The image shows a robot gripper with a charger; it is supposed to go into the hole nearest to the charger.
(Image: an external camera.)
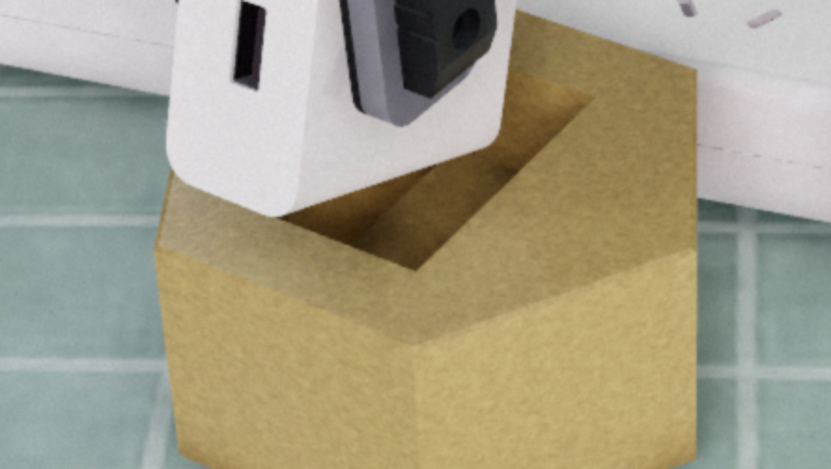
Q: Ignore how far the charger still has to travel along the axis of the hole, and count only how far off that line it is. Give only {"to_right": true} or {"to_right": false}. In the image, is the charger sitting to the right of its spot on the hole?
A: {"to_right": false}
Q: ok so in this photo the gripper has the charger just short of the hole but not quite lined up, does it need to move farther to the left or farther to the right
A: farther to the right
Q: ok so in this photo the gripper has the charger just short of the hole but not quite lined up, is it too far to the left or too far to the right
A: too far to the left
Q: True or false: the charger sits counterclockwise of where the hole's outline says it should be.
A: False.
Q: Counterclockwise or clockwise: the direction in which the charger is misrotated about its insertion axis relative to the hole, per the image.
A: clockwise
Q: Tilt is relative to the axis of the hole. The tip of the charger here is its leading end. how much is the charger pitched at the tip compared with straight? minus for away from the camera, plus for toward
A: +16°
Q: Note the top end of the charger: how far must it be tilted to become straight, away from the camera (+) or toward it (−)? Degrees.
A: -16°
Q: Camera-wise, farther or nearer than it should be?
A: Nearer
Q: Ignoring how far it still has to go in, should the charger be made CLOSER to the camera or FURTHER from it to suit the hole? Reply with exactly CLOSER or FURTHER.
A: FURTHER
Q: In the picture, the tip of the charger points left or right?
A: left
